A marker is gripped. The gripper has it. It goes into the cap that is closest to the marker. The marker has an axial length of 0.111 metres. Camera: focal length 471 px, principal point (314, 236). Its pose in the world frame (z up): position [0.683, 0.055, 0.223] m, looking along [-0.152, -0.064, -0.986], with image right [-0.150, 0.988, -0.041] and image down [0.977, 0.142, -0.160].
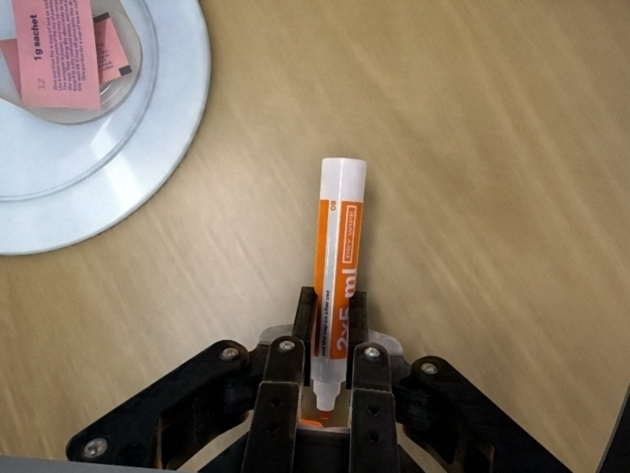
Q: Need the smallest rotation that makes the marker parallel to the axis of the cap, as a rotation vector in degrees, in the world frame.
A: [1, -12, 0]
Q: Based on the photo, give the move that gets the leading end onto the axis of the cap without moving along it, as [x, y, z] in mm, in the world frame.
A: [0.6, -8.0, -2.2]
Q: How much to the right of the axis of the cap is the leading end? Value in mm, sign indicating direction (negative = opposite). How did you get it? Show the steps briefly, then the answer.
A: Leading end at (324, 420), cap at (305, 423)
Gap along the axis ≈ 2.7 mm
Pushed straight in, it lands at (323, 426)
Its miss has a component of 18.6 px to the right
Scale that way ≈ 2.33 px/mm
Offset = 18.6 / 2.33 = 8.0 mm
=> 8.0
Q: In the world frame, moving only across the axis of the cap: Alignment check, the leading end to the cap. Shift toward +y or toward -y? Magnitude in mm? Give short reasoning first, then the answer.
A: Move to the right ≈ -8.0 mm, along [-0.07, 1.00, -0.02]
Move further from the camera ≈ 2.4 mm, along [0.00, -0.02, -1.00]
y: -8.0 × 1.0 + 2.4 × -0.02 = -8.0 mm
=> -y, 8.0 mm
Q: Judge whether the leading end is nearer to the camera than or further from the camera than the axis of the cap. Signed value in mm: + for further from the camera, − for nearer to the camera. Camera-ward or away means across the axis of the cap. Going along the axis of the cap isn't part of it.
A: -2.4
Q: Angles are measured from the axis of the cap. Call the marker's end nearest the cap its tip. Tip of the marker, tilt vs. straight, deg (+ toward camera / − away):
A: -12°
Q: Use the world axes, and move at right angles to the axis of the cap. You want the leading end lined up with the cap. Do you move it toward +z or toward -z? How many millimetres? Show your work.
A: Move to the right ≈ -8.0 mm, along [-0.07, 1.00, -0.02]
Move further from the camera ≈ 2.4 mm, along [0.00, -0.02, -1.00]
z: -8.0 × -0.02 + 2.4 × -1.0 = -2.2 mm
=> -z, 2.2 mm
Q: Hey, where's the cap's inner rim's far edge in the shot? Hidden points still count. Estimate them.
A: (305, 420)
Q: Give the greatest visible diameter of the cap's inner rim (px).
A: 29 px
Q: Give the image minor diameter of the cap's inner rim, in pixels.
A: 7 px
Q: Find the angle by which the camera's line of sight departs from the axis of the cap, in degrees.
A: 77°
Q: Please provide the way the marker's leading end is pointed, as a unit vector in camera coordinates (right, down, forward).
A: [-0.08, 1.00, 0.05]
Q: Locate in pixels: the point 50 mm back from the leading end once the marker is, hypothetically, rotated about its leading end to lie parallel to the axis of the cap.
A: (332, 302)
